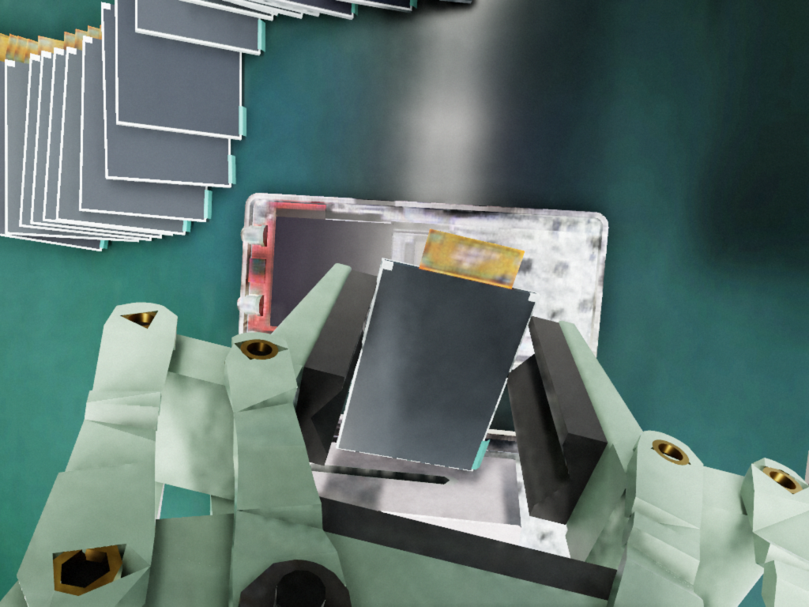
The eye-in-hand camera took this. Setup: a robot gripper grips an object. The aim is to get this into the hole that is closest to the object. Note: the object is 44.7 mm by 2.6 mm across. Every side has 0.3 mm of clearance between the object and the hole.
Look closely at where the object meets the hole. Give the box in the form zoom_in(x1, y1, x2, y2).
zoom_in(210, 167, 650, 607)
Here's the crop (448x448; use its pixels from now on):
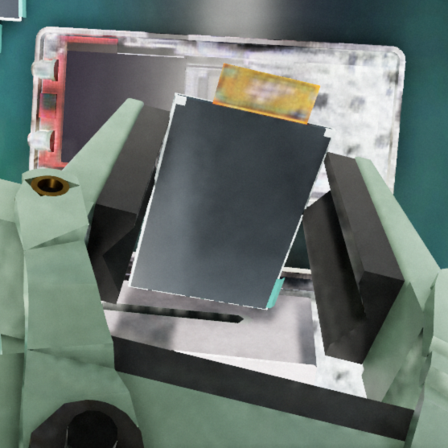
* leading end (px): [201, 298]
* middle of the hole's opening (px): [171, 312]
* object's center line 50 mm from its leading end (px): [246, 149]
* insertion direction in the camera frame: [-0.01, 0.88, 0.48]
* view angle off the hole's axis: 44°
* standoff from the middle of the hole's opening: 10.6 mm
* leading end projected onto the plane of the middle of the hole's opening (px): [201, 323]
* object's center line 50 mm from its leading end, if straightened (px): [204, 152]

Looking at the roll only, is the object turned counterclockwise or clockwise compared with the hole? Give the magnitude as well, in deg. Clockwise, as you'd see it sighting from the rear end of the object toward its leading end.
counterclockwise, 9°

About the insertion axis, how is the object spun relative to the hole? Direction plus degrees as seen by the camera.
CCW 9°

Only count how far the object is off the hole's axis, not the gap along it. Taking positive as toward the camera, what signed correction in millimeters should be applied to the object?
-4.5 mm

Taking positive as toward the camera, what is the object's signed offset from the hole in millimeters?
+4.5 mm

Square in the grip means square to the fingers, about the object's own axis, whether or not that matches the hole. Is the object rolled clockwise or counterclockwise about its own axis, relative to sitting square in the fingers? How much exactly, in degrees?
counterclockwise, 7°

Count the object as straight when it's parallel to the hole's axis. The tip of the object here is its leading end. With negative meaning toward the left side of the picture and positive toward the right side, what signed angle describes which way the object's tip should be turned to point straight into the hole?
+13°

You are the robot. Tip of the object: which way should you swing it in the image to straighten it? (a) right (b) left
a

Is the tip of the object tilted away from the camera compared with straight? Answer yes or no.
no

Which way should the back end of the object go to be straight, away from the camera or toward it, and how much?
Toward the camera, 5 degrees.
